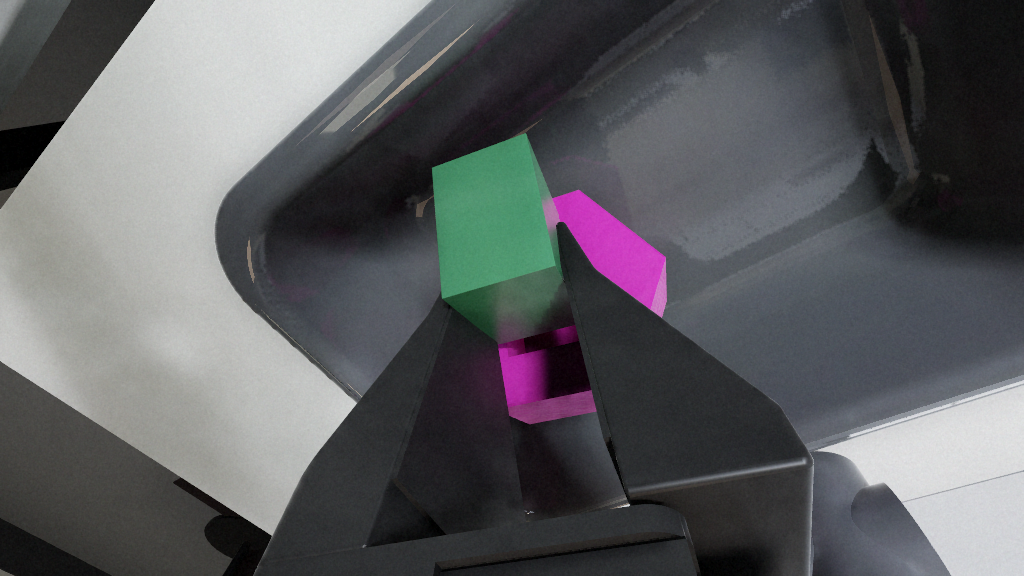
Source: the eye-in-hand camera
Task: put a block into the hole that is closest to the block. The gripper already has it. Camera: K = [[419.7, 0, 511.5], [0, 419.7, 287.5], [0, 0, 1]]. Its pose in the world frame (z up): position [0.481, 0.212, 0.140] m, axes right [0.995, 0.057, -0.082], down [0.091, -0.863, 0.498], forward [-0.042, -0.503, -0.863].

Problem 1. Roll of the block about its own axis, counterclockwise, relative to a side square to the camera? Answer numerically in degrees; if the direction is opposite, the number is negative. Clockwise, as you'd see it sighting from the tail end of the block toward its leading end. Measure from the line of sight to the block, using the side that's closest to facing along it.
-20

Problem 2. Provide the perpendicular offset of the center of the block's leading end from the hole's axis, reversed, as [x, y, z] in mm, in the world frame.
[1.1, -0.5, 1.3]

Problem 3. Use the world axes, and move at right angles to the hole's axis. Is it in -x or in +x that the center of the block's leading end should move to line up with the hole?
+x

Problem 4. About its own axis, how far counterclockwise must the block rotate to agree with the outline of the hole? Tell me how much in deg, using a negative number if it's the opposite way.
-1

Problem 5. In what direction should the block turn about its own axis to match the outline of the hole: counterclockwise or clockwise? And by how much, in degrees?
clockwise, 1°

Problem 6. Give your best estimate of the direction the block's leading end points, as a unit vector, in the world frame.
[0.31, -0.76, -0.57]

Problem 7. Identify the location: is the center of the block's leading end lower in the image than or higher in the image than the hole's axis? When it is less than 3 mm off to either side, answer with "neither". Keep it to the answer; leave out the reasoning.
neither

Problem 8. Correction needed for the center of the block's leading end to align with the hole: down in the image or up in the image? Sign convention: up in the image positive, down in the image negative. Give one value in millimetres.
-1

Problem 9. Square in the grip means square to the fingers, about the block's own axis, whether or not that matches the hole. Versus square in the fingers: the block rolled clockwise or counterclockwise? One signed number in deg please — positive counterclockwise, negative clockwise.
0
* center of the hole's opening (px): [539, 290]
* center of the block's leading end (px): [529, 275]
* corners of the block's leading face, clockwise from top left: [483, 237], [558, 213], [585, 322], [498, 344]
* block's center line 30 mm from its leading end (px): [495, 224]
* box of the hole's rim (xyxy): [494, 228, 594, 357]
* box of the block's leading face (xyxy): [483, 213, 585, 344]
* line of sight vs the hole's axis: 28°
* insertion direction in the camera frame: [0.32, 0.40, 0.86]
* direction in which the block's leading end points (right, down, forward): [0.32, 0.40, 0.86]
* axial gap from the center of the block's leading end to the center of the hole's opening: 8 mm
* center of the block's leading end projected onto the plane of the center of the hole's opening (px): [536, 286]
